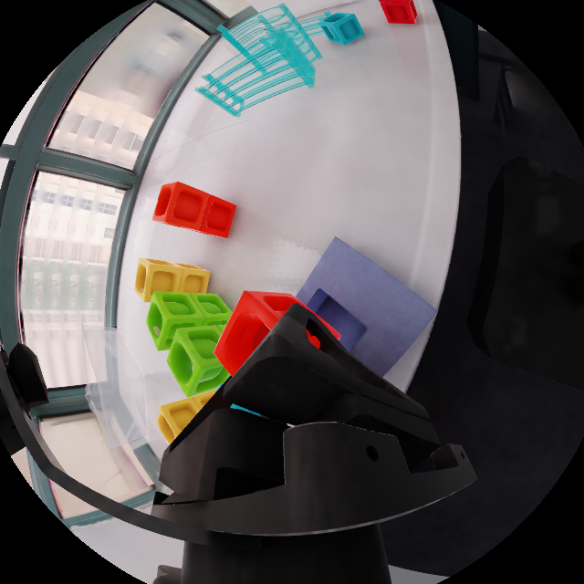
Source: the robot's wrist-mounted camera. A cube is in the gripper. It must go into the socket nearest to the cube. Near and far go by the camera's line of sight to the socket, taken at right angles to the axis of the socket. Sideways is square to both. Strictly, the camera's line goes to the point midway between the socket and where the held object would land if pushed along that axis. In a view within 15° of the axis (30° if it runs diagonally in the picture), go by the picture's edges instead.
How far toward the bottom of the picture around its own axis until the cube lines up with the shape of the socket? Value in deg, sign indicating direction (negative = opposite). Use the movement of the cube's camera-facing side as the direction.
2
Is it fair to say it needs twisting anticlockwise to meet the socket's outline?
No
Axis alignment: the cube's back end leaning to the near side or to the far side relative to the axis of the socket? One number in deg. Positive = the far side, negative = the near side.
-1
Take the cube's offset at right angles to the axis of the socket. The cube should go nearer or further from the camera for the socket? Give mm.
Nearer, 8.6 mm.
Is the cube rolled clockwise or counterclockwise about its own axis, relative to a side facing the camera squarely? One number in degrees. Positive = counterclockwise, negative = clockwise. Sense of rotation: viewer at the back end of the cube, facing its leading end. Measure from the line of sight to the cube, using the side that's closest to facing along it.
35
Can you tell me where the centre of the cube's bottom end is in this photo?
(296, 339)
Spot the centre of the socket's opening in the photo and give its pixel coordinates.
(324, 331)
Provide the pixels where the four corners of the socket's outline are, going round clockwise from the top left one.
(318, 286), (368, 328), (328, 375), (286, 334)
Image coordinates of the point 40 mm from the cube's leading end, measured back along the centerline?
(256, 351)
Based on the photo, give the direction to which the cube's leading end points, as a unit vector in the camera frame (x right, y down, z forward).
[0.52, 0.04, 0.86]
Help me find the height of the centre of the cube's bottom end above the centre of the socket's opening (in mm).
24.2 mm
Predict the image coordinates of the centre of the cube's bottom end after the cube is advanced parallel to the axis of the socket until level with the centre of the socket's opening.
(313, 334)
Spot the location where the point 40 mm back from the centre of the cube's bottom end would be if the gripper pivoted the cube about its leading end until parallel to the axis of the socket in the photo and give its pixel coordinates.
(255, 351)
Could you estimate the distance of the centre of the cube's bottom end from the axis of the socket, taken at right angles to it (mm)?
8.6 mm
